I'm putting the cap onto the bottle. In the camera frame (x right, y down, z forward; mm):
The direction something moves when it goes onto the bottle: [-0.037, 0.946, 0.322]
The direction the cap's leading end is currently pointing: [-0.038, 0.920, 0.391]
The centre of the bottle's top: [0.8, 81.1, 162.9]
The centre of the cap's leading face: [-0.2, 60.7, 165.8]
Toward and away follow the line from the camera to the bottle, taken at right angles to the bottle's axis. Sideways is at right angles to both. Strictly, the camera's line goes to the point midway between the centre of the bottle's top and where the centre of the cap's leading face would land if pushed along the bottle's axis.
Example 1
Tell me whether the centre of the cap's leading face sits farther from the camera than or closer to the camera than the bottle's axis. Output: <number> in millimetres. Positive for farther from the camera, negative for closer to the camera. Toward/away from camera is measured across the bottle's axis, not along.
9
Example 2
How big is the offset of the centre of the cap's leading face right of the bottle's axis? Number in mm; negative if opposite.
-2
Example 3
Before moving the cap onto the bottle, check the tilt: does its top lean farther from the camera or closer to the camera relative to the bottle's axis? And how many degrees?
Closer, 4°
